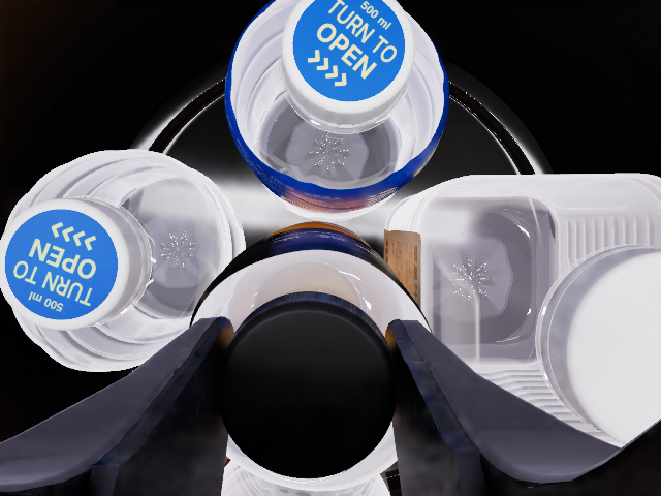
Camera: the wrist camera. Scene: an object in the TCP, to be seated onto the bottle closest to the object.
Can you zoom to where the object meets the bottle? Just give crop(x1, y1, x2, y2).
crop(130, 96, 530, 496)
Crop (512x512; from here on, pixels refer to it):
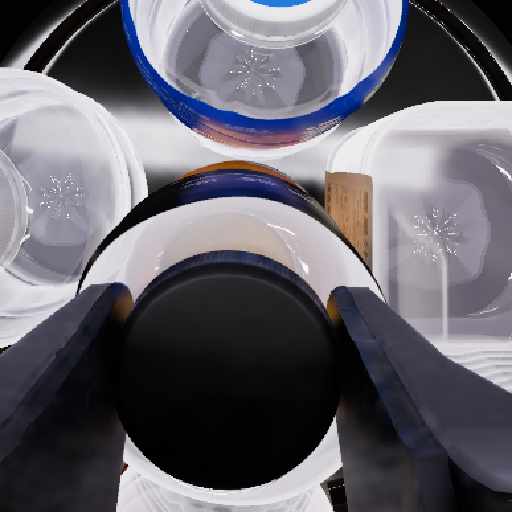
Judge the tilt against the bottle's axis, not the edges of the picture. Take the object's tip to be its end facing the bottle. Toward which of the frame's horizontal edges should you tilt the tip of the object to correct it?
Toward the bottom edge
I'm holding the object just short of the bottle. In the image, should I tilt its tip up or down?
Down
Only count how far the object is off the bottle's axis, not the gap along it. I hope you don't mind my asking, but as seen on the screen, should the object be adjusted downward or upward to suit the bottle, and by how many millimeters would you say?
Downward, 8.4 mm
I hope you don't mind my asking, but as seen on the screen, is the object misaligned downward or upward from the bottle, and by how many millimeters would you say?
Upward, 8.4 mm
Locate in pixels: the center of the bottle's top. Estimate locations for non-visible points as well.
(222,412)
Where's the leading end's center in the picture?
(228,358)
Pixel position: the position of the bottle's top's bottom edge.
(222,499)
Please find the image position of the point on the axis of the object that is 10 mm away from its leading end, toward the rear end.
(226,376)
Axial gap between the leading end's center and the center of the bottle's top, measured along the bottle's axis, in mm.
Unclear when looking along the axis: about 0 to 12 mm. A look from the side would help.
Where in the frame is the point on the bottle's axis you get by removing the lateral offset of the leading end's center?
(221,419)
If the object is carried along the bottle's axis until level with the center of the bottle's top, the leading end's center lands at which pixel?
(229,353)
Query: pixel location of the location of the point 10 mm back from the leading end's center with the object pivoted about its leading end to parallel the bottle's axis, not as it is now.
(226,372)
